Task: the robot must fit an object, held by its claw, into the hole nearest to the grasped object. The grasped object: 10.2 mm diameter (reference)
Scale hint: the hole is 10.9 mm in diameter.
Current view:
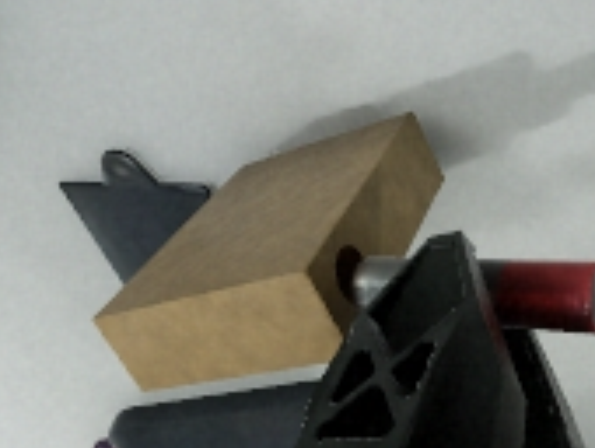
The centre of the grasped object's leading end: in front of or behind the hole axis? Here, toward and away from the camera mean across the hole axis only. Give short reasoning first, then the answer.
Leading end at [366, 286], hole at [352, 274]
Gap along the axis ≈ 4.1 mm
Pushed straight in, it lands at [347, 290]
Its miss has a component of 8.5 px toward the viewer
Scale that way ≈ 2.99 px/mm
Offset = 8.5 / 2.99 = 2.8 mm
Answer: in front
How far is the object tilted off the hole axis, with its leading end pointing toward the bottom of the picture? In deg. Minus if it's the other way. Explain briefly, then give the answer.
Leading end at [366, 286]
30 mm back along its center line: [520, 293]
If it were straight, that would be at [528, 253]
The difference has a component of 37.1 px toward the bottom of the picture
At about 6.61 px/mm, that's 37.1 / 6.61 = 5.6 mm
Its back end leans asin(5.6 / 30) = 11° that way, so its leading end points toward the top of the picture
Answer: -11
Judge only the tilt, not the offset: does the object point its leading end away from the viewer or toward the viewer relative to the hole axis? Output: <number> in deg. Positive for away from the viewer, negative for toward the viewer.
10
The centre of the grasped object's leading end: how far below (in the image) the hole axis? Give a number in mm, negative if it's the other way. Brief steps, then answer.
Leading end at [366, 286], hole at [352, 274]
Gap along the axis ≈ 4.1 mm
Pushed straight in, it lands at [347, 290]
Its miss has a component of 14.7 px toward the bottom of the picture
Scale that way ≈ 5.66 px/mm
Offset = 14.7 / 5.66 = 2.6 mm
Answer: 2.6
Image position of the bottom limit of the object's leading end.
[368, 316]
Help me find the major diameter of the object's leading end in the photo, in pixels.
60
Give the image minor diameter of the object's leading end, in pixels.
37
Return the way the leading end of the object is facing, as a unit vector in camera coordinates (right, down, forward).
[-0.79, 0.06, 0.61]
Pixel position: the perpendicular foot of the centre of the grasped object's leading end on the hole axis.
[371, 270]
